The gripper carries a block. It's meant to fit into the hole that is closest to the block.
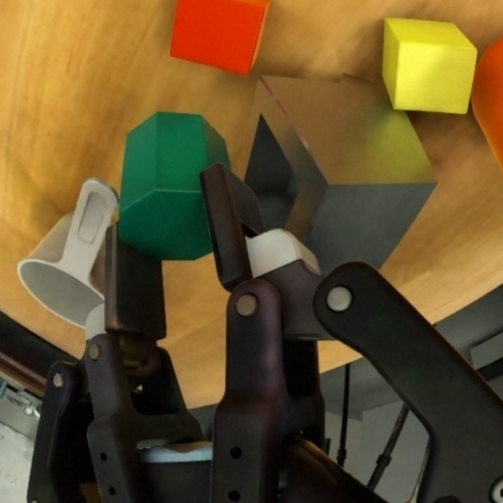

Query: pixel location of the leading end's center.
(227, 189)

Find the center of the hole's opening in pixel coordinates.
(264, 190)

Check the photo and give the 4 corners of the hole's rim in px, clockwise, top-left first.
(260, 111), (301, 185), (265, 270), (240, 193)

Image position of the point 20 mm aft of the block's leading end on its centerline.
(172, 186)

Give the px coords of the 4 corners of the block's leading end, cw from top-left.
(225, 136), (242, 214), (229, 247), (216, 170)

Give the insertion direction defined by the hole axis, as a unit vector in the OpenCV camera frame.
[0.98, 0.00, 0.19]

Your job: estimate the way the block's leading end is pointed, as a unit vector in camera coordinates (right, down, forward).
[0.98, 0.05, 0.17]

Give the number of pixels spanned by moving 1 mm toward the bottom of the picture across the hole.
2.8

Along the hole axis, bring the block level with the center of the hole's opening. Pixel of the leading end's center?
(262, 188)

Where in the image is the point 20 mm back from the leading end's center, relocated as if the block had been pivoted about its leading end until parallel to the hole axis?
(172, 189)

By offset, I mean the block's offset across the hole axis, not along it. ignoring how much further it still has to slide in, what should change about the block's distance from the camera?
make it closer

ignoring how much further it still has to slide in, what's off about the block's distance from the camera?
it's too far

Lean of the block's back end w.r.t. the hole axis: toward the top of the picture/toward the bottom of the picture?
Up

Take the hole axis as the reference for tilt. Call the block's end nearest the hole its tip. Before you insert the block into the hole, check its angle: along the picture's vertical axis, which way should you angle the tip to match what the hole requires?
Up

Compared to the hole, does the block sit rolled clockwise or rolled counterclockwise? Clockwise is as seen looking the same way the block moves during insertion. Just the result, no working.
Clockwise

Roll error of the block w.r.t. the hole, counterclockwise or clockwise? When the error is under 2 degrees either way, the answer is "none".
Clockwise
